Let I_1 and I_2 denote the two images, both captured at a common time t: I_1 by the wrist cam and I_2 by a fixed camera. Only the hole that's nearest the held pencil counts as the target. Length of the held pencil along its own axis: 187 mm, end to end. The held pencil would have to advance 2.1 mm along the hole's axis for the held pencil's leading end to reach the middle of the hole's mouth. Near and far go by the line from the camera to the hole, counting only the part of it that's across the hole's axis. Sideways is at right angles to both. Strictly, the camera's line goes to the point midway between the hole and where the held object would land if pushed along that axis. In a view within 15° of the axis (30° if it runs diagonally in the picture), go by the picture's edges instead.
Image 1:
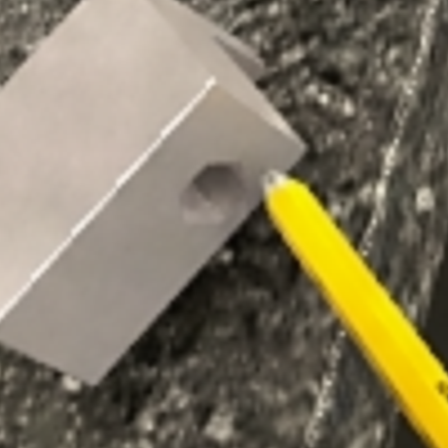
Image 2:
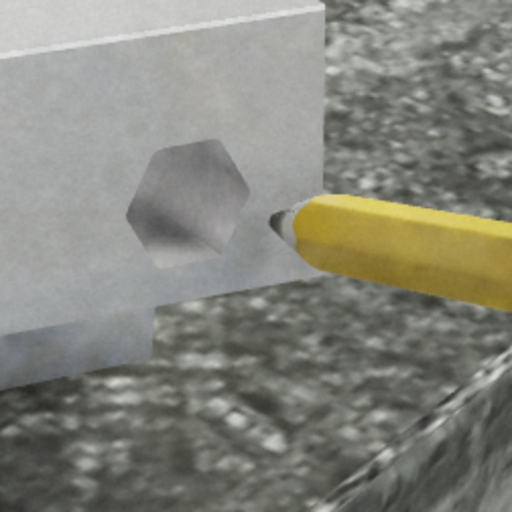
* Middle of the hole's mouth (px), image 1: (214, 193)
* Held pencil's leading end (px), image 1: (263, 168)
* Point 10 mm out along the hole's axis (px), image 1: (244, 232)
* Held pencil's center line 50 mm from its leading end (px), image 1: (397, 354)
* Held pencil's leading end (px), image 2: (275, 221)
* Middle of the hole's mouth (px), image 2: (188, 203)
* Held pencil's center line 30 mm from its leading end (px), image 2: (428, 251)
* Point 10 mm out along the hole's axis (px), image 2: (234, 237)
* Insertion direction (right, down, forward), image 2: [-0.40, -0.31, 0.86]
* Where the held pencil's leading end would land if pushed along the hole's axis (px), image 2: (265, 214)
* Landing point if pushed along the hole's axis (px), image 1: (257, 161)
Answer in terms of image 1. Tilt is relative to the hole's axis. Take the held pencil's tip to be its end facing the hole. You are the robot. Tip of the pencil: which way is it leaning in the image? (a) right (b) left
a
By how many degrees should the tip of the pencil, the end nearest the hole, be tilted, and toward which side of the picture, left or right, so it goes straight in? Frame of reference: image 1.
2° to the left
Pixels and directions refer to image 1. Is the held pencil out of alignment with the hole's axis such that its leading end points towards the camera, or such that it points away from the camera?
Away
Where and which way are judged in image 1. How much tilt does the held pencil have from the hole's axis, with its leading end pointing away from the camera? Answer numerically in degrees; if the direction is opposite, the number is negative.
14
